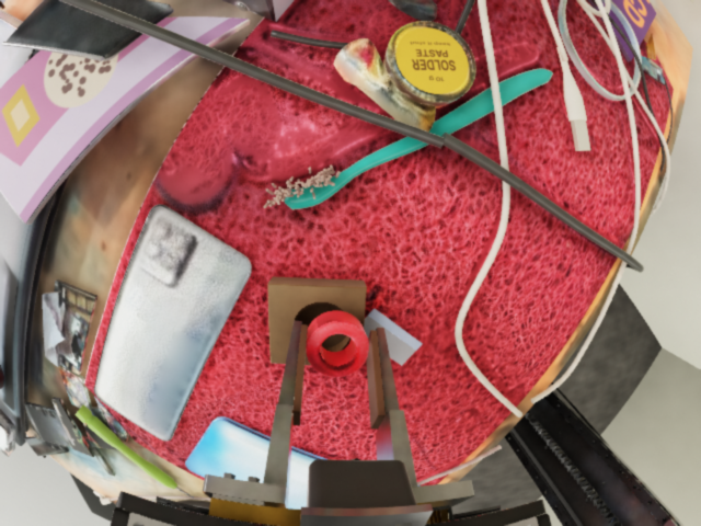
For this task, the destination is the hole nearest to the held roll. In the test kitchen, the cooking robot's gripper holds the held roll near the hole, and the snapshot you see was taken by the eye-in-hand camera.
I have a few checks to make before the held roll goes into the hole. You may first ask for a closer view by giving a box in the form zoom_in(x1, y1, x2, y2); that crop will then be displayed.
zoom_in(260, 260, 400, 400)
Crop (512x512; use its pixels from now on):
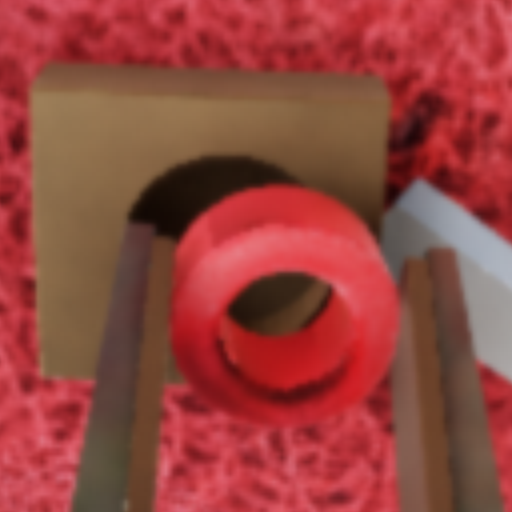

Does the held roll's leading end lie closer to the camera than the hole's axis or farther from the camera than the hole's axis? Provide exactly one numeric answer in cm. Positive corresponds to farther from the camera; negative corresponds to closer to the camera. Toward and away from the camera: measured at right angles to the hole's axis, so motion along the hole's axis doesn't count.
+0.20

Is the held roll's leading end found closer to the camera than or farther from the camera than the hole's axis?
farther

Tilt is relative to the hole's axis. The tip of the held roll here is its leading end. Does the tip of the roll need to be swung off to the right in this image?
Yes.

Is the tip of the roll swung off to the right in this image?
No.

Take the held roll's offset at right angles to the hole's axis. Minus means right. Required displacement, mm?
7.1 mm

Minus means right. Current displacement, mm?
-7.1 mm
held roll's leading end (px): (275,284)
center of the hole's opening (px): (227,256)
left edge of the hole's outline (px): (120,252)
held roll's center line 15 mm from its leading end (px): (287,331)
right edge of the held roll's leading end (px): (382,282)
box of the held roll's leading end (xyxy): [168, 183, 382, 377]
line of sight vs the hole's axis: 24 degrees
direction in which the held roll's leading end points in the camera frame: [-0.14, -0.20, 0.97]
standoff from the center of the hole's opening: 0.51 cm
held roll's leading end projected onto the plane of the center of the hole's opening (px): (275,269)
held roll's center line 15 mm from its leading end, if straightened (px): (277,332)
